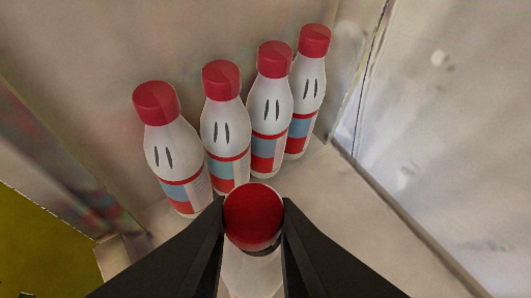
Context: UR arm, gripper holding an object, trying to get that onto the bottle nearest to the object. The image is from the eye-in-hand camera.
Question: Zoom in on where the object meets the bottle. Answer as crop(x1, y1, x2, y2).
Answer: crop(180, 170, 300, 290)
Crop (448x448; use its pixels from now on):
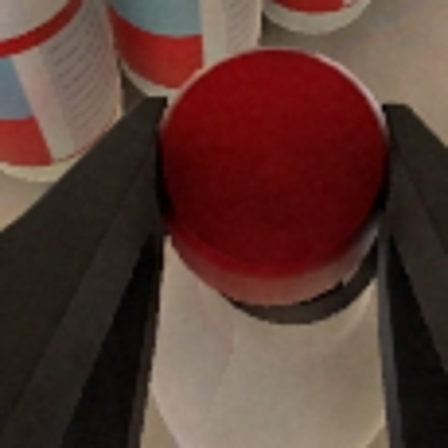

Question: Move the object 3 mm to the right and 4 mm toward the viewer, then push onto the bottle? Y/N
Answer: No. Swing the object's back end 5° away from the viewer, pivoting on its bottom. Then make that move, and slide it straight on.
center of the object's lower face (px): (272, 189)
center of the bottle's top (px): (291, 227)
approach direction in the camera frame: [-0.06, 0.57, 0.82]
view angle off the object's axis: 15°
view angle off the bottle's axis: 18°
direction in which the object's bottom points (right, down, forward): [-0.05, 0.49, 0.87]
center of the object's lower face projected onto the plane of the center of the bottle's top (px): (272, 194)
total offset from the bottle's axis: 4 mm
